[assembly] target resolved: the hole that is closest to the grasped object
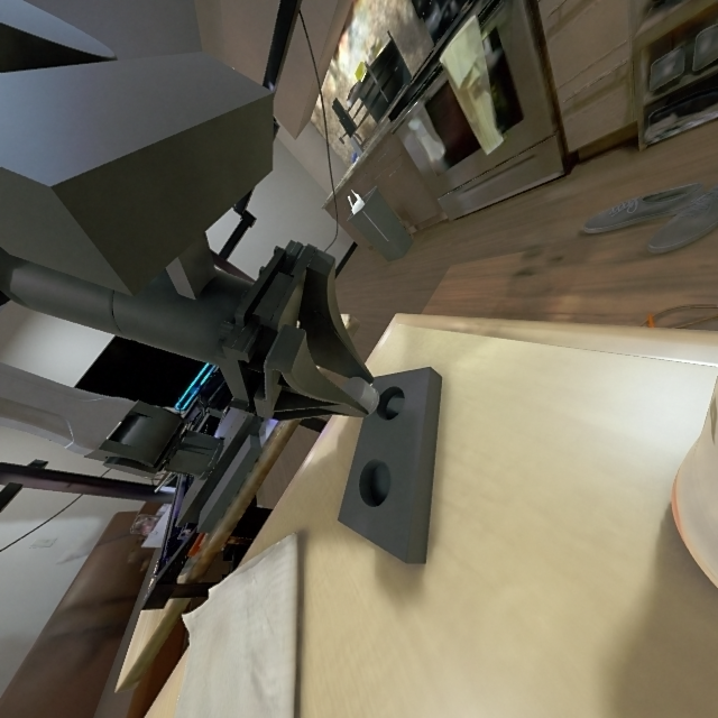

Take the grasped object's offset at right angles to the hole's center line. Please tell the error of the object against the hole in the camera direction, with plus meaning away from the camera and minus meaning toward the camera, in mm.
+19.3 mm
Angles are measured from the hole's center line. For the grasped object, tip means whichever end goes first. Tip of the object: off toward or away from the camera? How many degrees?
Away, 9°
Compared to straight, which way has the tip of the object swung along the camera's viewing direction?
Away from the camera
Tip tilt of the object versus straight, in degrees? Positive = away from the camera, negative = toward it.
+9°
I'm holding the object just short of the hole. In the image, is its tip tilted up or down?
Down
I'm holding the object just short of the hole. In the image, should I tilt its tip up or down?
Up
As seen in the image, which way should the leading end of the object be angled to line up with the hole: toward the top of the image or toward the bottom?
top
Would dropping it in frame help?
No
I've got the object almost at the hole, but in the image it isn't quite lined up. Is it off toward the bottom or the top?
bottom
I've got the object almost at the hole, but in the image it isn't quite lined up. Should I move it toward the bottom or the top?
top
